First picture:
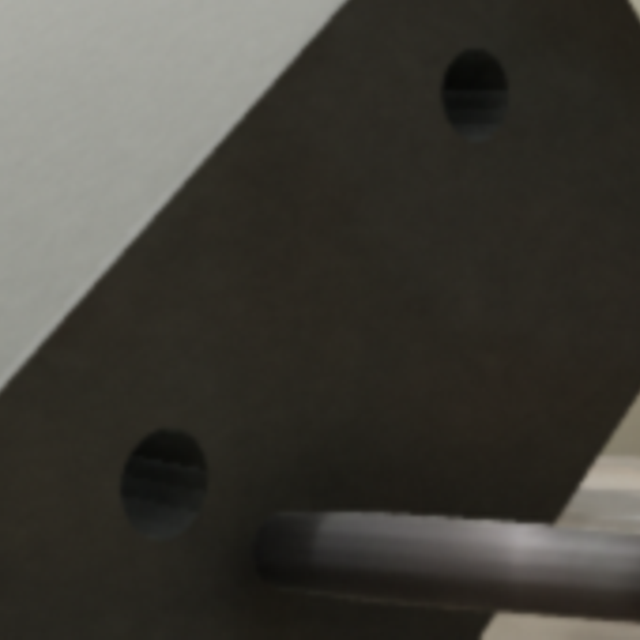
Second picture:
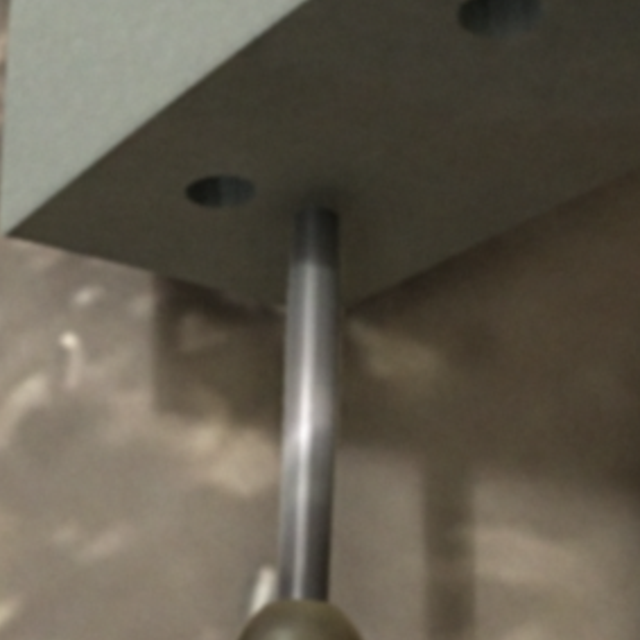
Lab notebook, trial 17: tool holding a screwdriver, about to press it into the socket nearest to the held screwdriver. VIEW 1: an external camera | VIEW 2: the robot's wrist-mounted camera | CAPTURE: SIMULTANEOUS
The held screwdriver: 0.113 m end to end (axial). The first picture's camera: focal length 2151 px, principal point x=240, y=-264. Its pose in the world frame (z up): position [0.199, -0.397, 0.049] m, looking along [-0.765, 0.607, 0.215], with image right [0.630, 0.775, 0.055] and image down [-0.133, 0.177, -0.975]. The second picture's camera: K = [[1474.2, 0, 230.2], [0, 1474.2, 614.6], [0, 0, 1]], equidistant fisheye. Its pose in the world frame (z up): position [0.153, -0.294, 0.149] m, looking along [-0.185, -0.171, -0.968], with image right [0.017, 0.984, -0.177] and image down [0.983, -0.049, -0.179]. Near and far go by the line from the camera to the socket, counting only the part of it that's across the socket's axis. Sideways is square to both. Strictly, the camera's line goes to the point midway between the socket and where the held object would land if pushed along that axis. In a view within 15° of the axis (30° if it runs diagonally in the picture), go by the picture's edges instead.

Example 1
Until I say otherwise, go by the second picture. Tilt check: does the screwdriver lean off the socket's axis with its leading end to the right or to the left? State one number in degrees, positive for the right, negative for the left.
3
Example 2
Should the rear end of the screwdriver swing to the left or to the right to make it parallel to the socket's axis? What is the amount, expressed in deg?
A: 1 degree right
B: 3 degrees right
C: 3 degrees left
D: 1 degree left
B
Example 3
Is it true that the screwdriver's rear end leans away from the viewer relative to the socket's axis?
no
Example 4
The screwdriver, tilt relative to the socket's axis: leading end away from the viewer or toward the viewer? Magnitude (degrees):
6 degrees away
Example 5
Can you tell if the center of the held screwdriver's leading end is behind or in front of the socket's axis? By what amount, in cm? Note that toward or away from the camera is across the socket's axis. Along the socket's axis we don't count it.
0.29 cm behind
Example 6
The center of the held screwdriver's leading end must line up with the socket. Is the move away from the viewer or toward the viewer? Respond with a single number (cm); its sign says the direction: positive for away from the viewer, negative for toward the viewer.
-0.29
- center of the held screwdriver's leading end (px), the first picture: x=273, y=549
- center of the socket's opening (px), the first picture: x=165, y=482
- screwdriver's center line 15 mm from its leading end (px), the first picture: x=437, y=562
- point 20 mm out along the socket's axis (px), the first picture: x=394, y=533
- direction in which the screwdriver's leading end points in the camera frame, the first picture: [-0.60, 0.24, 0.76]
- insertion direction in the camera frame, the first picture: [-0.63, 0.13, 0.77]
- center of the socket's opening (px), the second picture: x=221, y=191
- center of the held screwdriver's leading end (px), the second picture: x=316, y=211
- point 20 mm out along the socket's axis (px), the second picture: x=224, y=402
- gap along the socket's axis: 0.08 cm
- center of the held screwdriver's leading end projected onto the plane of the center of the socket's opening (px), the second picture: x=316, y=203
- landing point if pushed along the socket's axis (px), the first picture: x=264, y=547
